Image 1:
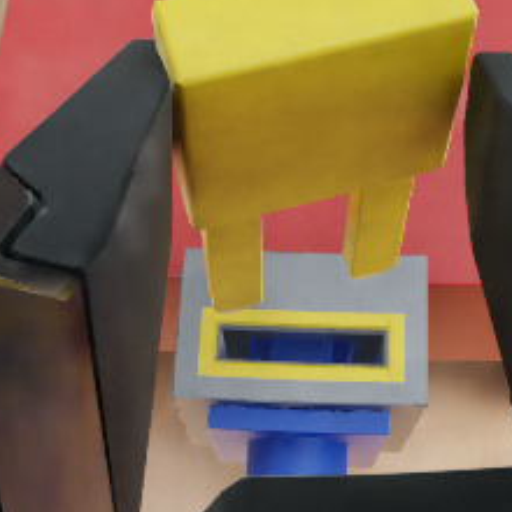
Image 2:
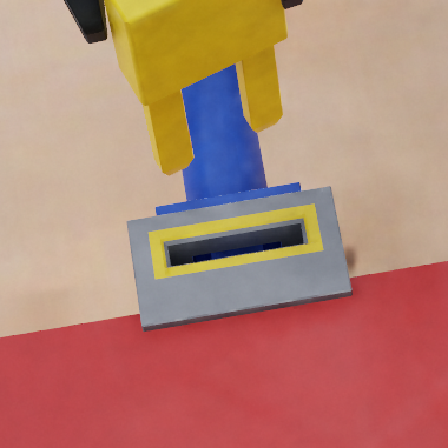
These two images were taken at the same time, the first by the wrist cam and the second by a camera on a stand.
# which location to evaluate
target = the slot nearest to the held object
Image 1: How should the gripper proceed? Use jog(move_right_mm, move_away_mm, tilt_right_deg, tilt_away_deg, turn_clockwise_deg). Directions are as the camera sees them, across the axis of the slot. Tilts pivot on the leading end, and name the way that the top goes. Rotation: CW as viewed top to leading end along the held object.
jog(0.3, 0.3, 0, -7, 19)
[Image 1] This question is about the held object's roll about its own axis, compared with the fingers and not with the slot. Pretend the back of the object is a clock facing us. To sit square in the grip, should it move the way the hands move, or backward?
It should move the way the hands move, 15.2°.
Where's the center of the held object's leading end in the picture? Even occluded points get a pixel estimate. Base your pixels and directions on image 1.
[302, 289]
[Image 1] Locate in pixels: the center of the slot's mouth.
[302, 345]
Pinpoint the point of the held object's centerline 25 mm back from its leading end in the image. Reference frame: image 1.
[307, 199]
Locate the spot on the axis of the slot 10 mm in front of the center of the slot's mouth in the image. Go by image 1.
[303, 328]
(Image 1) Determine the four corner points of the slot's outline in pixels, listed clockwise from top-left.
[218, 322], [388, 328], [388, 366], [215, 360]
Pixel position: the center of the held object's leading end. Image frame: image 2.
[220, 147]
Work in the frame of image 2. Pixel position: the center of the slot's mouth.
[235, 241]
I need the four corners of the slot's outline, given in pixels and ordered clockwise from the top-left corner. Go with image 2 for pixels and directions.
[162, 240], [302, 216], [307, 242], [166, 266]
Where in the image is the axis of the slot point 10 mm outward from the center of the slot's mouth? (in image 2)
[230, 211]
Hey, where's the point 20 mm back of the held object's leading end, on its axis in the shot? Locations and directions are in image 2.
[211, 91]
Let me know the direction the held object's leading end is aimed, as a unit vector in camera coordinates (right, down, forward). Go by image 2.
[0.07, 0.49, 0.87]
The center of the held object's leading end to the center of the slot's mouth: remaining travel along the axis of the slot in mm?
30 mm
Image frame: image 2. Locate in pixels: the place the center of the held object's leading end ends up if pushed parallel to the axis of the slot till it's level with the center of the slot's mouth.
[236, 239]
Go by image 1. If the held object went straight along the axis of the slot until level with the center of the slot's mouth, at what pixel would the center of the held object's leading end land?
[300, 346]
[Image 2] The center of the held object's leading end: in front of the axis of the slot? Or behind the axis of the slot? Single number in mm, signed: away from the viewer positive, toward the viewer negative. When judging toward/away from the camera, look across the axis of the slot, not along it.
0
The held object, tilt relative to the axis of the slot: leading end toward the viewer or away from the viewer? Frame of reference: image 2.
Away
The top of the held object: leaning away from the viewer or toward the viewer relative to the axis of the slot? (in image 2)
Toward
